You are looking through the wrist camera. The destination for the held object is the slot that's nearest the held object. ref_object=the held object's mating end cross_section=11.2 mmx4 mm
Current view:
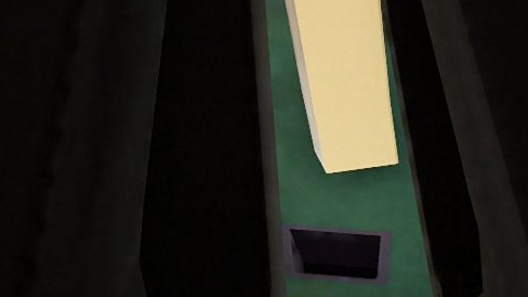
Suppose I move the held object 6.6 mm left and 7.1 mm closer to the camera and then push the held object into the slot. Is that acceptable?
Not yet. Swing the held object's rear end 6.1 degrees closer to the camera, pivoting on its leading end. Roll it 12.5 degrees clockwise, as seen from its rear end. Then make that move, and slide it straight in.
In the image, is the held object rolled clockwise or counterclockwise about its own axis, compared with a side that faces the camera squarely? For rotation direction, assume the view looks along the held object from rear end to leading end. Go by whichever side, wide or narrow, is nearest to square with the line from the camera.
Clockwise
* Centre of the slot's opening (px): [332, 253]
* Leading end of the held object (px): [356, 157]
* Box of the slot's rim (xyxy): [289, 228, 380, 278]
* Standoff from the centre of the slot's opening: 14.9 mm
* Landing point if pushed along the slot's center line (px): [364, 198]
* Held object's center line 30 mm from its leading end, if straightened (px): [334, 45]
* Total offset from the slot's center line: 9.7 mm
